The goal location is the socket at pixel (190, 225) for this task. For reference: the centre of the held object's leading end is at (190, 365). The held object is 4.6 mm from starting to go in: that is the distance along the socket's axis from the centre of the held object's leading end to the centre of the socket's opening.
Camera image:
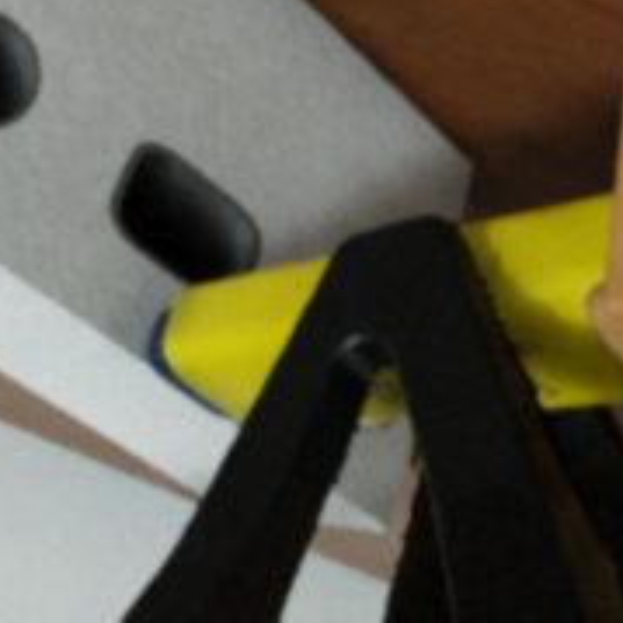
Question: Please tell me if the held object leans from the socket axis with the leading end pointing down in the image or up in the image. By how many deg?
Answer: 4.0° down

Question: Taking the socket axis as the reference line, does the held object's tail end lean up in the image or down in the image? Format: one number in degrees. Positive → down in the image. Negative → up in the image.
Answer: -4.0

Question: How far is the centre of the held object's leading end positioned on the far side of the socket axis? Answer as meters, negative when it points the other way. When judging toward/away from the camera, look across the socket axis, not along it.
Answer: -0.0058

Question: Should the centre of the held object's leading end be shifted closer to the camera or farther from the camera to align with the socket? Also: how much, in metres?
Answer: 0.0058 m farther

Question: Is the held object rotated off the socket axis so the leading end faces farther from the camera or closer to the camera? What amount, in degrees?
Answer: 5.6° closer

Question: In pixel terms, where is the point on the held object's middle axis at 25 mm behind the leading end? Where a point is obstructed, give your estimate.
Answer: (330, 344)

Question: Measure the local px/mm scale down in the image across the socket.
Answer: 6.7

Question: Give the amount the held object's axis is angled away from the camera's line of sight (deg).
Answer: 44.8

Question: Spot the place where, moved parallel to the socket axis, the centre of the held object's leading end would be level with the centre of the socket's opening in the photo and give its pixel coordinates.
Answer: (170, 365)
